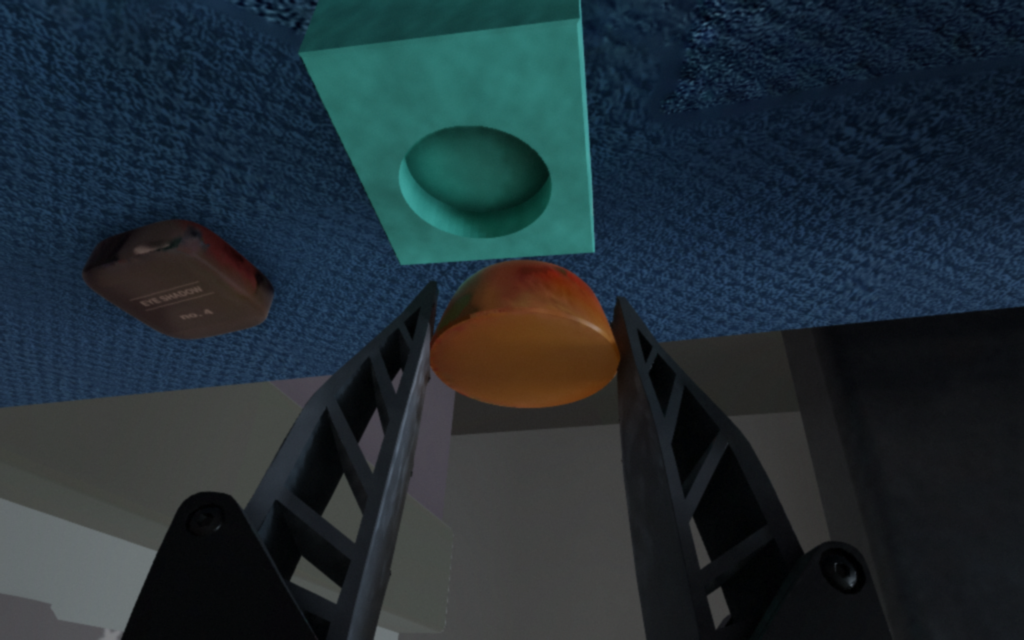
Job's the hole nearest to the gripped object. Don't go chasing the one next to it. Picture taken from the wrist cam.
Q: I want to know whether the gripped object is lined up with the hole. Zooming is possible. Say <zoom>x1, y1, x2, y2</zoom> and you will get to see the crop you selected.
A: <zoom>280, 60, 780, 560</zoom>
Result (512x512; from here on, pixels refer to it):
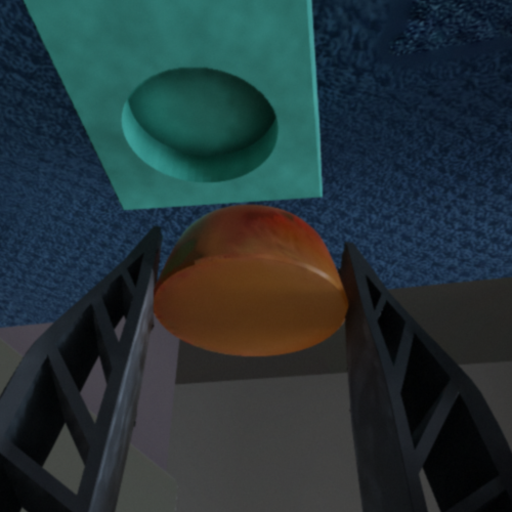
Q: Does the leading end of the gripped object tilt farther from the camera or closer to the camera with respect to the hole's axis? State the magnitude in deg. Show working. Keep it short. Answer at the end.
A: Leading end at (251, 247)
10 mm back along its center line: (250, 285)
If it were straight, that would be at (250, 286)
The difference has a component of 0.5 px closer to the camera
At about 2.53 px/mm, that's 0.5 / 2.53 = 0.2 mm
Its back end leans asin(0.2 / 10) = 1° that way, so its leading end points farther from the camera
Answer: 1 degree farther
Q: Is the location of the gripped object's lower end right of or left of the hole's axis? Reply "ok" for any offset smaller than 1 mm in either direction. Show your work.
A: Leading end at (251, 247), hole at (200, 130)
Gap along the axis ≈ 33.4 mm
Pushed straight in, it lands at (255, 137)
Its miss has a component of 55.7 px right
Scale that way ≈ 4.05 px/mm
Offset = 55.7 / 4.05 = 13.8 mm
Answer: Right
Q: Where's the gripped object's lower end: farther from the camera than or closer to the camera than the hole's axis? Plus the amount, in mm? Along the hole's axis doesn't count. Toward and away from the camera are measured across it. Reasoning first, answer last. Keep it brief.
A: Leading end at (251, 247), hole at (200, 130)
Gap along the axis ≈ 33.4 mm
Pushed straight in, it lands at (255, 137)
Its miss has a component of 2.7 px farther from the camera
Scale that way ≈ 2.94 px/mm
Offset = 2.7 / 2.94 = 0.9 mm
Answer: 0.9 mm farther
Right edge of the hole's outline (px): (277, 136)
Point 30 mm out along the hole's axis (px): (189, 228)
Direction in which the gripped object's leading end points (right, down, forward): [0.04, -0.82, 0.57]
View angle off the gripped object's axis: 54 degrees
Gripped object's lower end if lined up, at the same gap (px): (188, 240)
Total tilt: 1 degree
